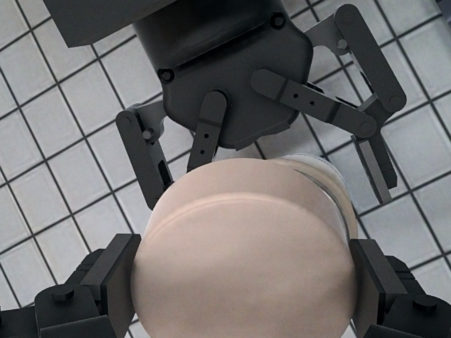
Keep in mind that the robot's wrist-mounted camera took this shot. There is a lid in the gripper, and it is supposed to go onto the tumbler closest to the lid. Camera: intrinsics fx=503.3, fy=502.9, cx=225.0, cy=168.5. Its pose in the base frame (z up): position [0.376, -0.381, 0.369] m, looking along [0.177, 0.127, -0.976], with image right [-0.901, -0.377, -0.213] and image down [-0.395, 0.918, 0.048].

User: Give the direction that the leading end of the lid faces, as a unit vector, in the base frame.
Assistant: [0.27, -0.28, -0.92]
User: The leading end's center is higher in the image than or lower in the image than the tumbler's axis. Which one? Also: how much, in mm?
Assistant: Higher, 4 mm
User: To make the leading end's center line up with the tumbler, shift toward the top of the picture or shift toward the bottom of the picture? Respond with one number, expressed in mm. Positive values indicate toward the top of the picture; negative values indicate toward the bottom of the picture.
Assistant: -4
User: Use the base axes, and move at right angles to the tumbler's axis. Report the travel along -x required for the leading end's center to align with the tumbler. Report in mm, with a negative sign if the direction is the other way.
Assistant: +7
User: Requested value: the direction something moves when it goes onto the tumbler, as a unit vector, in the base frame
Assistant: [0.00, 0.00, -1.00]
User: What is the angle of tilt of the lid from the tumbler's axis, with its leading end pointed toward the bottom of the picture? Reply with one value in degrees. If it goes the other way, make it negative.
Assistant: -21
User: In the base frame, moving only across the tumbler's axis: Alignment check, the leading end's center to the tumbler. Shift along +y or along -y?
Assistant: +y
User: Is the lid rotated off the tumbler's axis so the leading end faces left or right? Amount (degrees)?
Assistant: Left, 8°
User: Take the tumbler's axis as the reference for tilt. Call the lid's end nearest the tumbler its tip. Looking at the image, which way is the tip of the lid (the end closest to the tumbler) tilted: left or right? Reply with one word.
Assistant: left
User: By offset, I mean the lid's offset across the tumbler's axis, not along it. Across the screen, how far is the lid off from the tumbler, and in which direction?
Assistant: 6 mm to the left
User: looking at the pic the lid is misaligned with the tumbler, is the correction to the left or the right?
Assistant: to the right
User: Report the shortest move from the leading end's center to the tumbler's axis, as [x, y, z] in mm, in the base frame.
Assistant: [-7.1, 1.6, 0.0]
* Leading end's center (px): (244, 247)
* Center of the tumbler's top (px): (272, 245)
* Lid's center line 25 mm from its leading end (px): (242, 297)
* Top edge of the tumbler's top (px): (273, 169)
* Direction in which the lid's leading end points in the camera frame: [0.05, -0.41, 0.91]
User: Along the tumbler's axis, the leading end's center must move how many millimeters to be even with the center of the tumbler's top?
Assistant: Unclear when looking along the axis: probably 24 to 44 mm. A look from the side would help.
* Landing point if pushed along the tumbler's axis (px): (257, 233)
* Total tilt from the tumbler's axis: 23°
